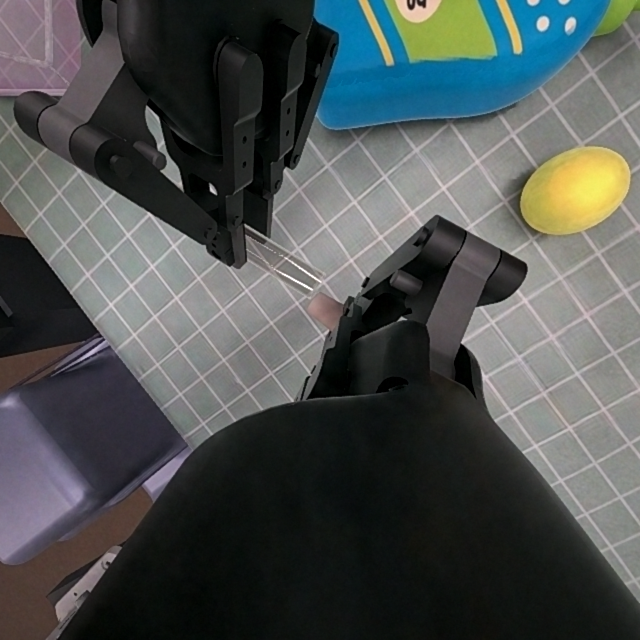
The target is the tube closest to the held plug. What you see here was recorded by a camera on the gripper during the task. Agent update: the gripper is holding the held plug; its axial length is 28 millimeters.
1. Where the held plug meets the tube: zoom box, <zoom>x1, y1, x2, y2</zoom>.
<zoom>270, 250, 370, 350</zoom>
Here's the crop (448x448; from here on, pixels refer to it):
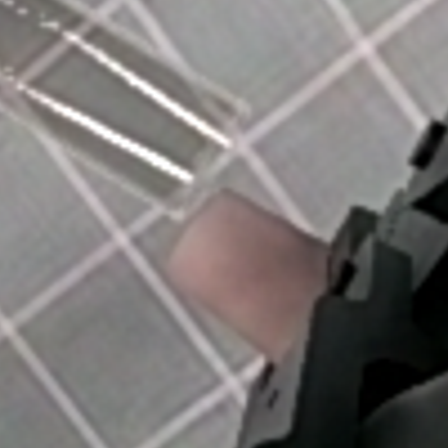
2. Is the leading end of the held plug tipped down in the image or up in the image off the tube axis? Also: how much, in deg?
Up, 2°
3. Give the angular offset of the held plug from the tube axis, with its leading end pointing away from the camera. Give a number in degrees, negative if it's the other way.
3
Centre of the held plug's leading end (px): (193, 230)
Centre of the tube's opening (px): (214, 163)
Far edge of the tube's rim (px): (219, 168)
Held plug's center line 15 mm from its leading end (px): (281, 289)
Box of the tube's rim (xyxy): [182, 112, 246, 213]
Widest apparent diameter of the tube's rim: 119 px
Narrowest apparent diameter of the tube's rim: 15 px
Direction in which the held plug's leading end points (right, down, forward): [-0.82, -0.56, 0.09]
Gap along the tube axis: 2 mm
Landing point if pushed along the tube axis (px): (179, 221)
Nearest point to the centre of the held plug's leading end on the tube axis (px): (229, 172)
